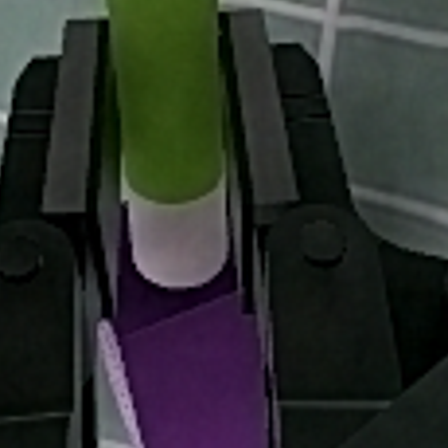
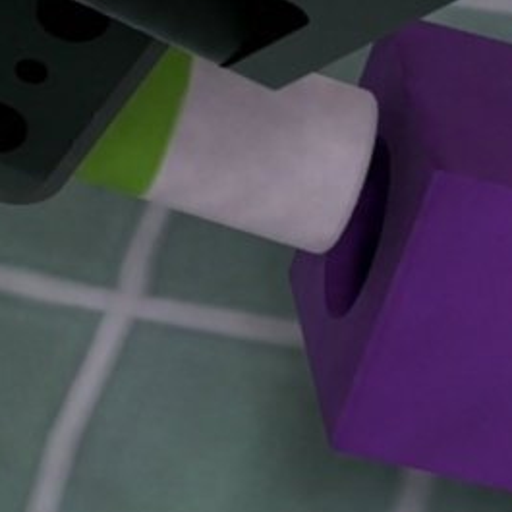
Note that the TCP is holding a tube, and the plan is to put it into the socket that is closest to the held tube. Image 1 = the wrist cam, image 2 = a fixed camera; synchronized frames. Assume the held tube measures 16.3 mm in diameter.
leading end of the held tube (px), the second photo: (349, 174)
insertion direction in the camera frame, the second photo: [0.93, 0.23, 0.28]
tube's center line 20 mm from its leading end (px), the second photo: (152, 111)
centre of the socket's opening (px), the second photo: (356, 227)
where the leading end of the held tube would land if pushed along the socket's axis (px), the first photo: (183, 266)
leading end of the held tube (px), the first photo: (180, 253)
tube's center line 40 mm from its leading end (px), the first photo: (166, 59)
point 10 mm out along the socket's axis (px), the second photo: (259, 203)
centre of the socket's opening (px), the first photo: (180, 240)
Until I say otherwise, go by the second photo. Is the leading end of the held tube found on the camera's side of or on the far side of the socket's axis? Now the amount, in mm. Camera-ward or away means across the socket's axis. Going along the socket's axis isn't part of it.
camera's side, 4 mm
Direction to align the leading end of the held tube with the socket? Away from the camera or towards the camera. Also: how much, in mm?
away, 4 mm
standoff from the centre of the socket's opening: 3 mm
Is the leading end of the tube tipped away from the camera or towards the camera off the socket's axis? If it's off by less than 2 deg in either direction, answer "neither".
towards
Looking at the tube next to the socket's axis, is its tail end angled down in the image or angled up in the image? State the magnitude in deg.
up, 4 deg
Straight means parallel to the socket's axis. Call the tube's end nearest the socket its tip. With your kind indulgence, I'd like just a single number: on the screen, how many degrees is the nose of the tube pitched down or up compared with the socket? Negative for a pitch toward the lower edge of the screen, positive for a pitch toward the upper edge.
-4°
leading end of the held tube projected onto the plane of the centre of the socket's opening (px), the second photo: (379, 181)
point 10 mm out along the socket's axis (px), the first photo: (172, 197)
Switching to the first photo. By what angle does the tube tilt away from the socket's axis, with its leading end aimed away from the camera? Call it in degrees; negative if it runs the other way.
1
